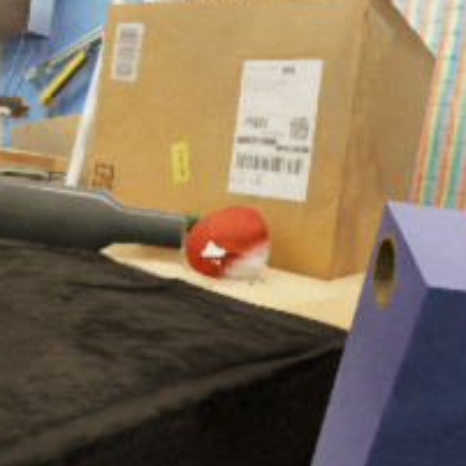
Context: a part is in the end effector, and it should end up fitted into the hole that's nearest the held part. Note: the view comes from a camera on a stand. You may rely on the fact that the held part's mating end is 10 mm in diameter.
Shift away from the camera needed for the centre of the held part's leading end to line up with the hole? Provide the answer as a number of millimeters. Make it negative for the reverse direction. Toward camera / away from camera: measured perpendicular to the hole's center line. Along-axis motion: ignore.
8.2
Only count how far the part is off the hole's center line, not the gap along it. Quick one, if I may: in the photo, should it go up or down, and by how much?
Down, 2.0 mm
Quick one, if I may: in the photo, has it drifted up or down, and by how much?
Up, 2.0 mm
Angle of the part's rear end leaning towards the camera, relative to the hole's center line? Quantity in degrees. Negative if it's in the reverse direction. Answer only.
-0.9
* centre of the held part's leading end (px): (184, 231)
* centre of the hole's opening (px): (383, 269)
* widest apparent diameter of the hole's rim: 63 px
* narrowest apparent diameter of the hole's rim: 20 px
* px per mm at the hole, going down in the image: 5.4
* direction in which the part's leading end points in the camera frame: [0.99, 0.14, 0.06]
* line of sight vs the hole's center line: 72.3°
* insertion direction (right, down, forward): [0.99, 0.14, 0.08]
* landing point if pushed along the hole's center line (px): (400, 260)
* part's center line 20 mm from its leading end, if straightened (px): (59, 215)
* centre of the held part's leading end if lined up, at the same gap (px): (186, 243)
